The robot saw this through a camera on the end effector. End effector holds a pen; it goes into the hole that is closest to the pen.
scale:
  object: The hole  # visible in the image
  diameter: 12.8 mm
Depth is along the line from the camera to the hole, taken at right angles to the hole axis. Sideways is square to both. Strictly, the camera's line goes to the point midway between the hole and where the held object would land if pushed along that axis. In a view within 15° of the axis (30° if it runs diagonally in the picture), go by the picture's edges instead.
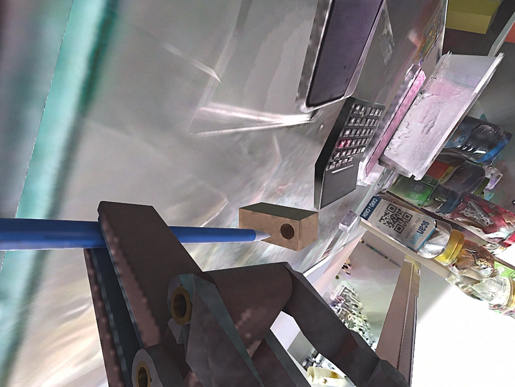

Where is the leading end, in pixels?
[271, 235]
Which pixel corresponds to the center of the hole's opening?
[287, 231]
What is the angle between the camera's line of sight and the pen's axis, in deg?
37°
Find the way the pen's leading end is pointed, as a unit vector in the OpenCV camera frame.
[0.65, 0.13, 0.75]
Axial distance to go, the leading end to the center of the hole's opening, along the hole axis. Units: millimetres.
20.6 mm
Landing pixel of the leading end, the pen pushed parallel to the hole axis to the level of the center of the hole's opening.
[286, 228]
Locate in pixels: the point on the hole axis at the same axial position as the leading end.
[272, 238]
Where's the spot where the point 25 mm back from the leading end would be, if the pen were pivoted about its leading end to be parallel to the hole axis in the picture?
[249, 245]
